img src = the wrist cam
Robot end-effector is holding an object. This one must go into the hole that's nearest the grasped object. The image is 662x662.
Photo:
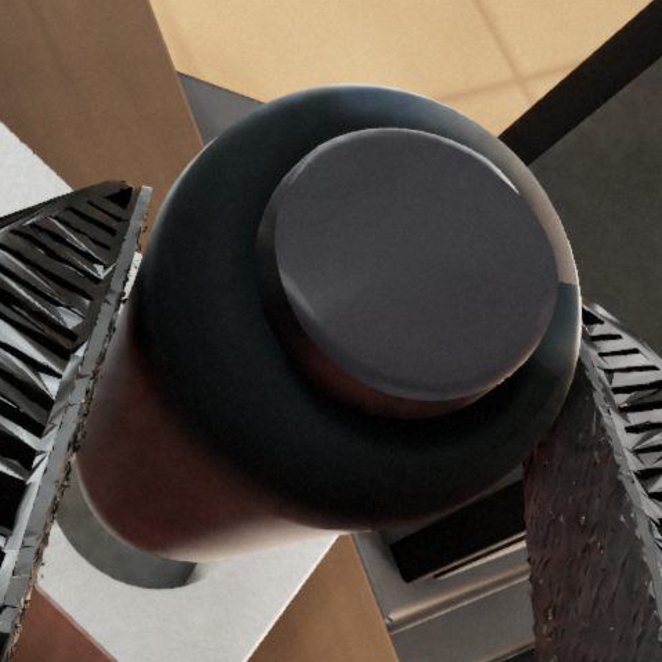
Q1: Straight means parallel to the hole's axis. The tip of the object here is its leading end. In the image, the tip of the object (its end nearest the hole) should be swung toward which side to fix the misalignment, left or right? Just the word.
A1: left
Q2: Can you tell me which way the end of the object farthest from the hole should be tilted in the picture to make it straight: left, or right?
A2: Right
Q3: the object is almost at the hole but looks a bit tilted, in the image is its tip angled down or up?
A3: its tip is angled up.
